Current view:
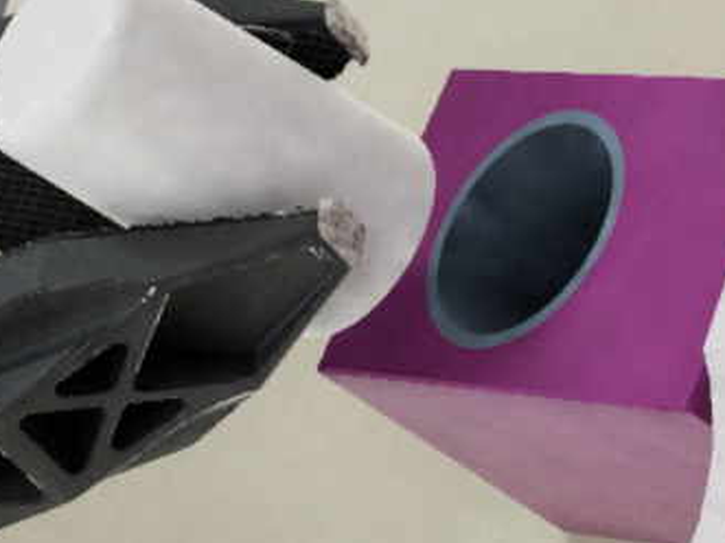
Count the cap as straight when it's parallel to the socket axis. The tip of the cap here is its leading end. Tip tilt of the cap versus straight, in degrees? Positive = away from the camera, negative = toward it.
-2.4°
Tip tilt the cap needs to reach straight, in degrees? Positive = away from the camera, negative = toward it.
+2.4°
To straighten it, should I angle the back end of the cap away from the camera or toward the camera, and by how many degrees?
Toward the camera, 2.4 degrees
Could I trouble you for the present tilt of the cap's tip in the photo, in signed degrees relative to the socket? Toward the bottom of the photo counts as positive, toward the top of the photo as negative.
-2.1°
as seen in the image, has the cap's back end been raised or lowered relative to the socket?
it's been lowered.
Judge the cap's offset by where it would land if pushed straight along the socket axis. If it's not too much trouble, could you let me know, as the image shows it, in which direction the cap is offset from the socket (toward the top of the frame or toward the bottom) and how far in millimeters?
Toward the bottom of the frame, 10 mm
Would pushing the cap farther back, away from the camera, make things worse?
Yes
